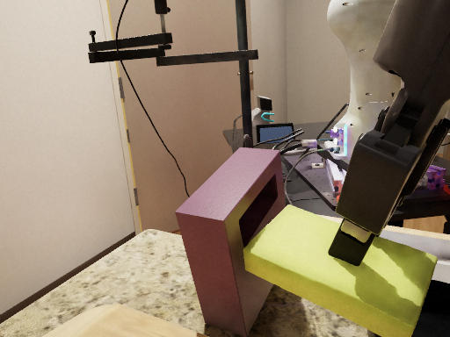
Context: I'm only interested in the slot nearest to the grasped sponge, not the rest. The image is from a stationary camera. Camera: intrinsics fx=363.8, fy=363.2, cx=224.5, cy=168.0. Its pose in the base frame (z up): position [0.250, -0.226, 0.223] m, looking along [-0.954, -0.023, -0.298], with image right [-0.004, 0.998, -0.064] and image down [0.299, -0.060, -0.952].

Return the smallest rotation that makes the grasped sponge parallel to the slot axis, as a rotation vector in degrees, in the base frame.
[7, -4, 8]
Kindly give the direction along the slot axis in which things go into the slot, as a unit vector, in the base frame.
[-0.48, -0.88, 0.00]
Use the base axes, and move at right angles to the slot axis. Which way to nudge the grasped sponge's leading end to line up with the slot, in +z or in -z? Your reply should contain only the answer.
+z
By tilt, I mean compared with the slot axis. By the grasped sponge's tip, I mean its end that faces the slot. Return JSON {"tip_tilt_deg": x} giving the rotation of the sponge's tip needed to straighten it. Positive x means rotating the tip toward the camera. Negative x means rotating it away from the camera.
{"tip_tilt_deg": 3}
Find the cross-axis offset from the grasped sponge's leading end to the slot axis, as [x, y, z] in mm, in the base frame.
[-9.5, 5.2, 17.4]
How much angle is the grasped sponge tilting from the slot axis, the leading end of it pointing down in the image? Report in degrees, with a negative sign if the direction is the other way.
-11
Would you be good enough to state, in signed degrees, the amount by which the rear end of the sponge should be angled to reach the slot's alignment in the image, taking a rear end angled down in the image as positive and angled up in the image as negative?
-11°
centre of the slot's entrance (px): x=260, y=207
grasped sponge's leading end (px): x=266, y=234
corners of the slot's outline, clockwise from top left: x=275, y=171, x=278, y=197, x=243, y=249, x=238, y=220
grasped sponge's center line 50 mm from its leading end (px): x=325, y=259
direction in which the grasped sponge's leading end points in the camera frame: [-0.80, -0.27, 0.54]
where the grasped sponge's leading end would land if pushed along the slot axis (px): x=255, y=232
